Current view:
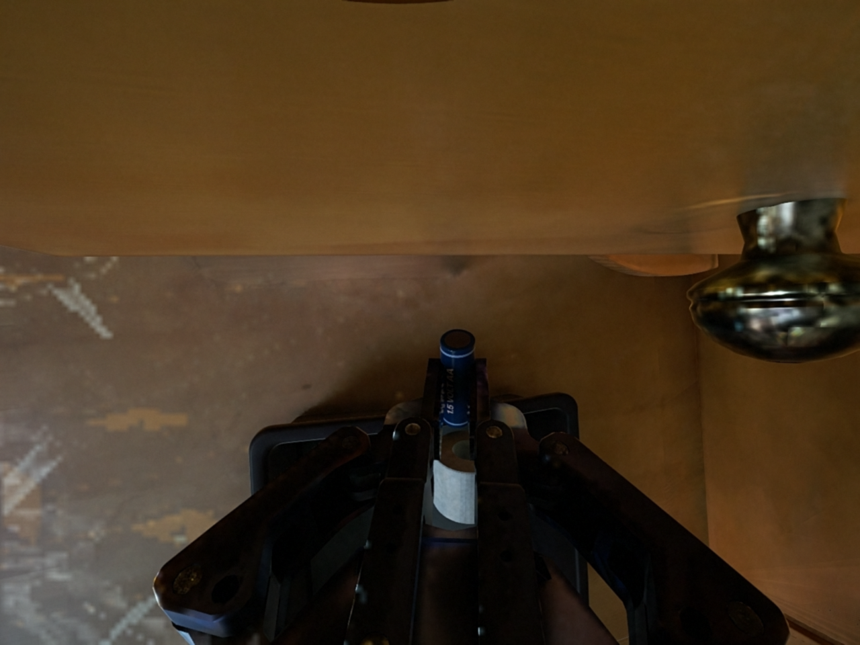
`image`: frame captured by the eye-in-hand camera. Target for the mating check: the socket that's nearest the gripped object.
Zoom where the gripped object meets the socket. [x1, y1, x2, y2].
[320, 250, 540, 470]
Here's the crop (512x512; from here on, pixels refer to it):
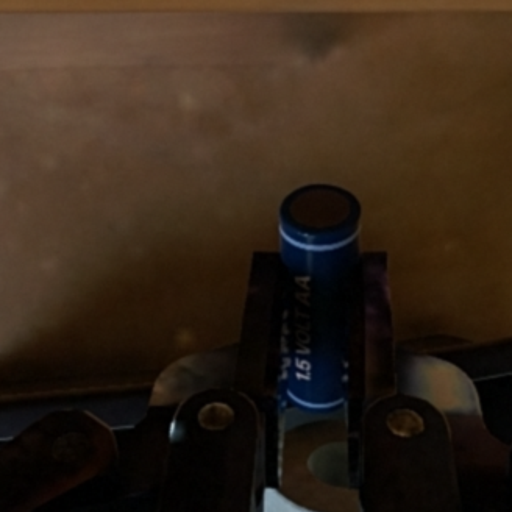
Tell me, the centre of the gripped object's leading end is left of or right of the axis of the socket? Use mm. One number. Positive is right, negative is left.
-5.7
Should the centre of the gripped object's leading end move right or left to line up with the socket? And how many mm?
5.7 mm right
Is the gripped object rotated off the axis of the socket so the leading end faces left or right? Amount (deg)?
1° right
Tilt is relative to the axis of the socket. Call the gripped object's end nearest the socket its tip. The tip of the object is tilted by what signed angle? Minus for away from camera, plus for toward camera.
-20°
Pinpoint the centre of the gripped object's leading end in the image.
[318, 389]
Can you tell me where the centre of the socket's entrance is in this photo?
[344, 463]
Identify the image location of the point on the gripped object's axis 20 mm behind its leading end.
[317, 320]
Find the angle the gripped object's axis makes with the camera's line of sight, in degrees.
40
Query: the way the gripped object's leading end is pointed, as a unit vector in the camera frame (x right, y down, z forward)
[0.05, 0.81, 0.58]
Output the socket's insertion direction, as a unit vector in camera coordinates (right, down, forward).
[0.01, 0.96, 0.27]
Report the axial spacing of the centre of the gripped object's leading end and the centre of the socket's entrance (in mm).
17.2
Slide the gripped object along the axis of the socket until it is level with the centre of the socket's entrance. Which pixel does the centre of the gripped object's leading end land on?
[317, 462]
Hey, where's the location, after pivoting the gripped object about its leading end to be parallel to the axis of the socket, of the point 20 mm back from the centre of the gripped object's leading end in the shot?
[319, 300]
